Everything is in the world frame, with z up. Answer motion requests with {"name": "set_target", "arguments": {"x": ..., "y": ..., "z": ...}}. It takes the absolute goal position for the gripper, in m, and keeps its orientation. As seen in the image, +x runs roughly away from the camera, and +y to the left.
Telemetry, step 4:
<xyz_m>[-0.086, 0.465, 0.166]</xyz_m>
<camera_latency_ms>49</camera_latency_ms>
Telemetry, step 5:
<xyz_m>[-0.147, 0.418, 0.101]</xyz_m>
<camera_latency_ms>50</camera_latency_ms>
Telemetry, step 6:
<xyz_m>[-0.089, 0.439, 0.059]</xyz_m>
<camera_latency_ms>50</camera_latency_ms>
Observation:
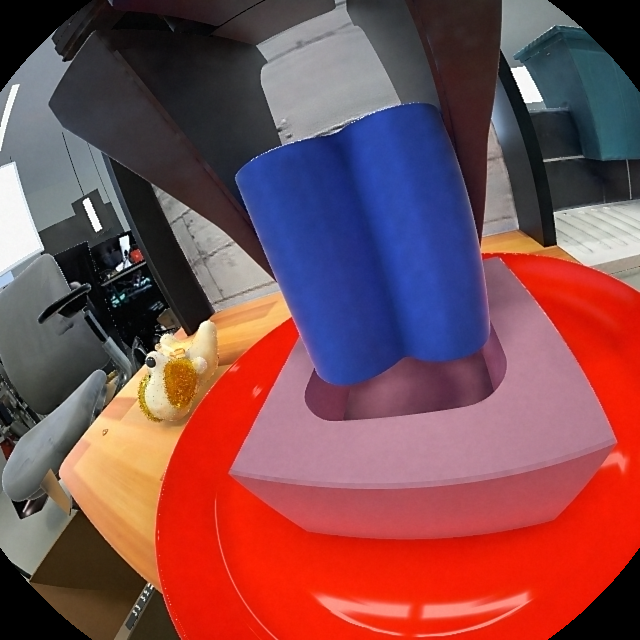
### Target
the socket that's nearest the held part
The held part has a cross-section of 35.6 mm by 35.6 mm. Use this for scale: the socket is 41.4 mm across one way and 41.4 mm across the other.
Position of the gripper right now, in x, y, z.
[-0.089, 0.439, 0.059]

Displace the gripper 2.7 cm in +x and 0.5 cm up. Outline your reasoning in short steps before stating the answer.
Now at [-0.089, 0.439, 0.059]
Move by [0.027, 0.000, 0.005]
x: -0.089 + 0.027 = -0.062
y: 0.439 + 0.000 = 0.439
z: 0.059 + 0.005 = 0.064
Final answer: {"name": "set_target", "arguments": {"x": -0.062, "y": 0.439, "z": 0.064}}

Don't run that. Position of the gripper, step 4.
[-0.086, 0.465, 0.166]

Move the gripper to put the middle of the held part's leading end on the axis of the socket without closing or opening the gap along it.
{"name": "set_target", "arguments": {"x": -0.091, "y": 0.439, "z": 0.059}}
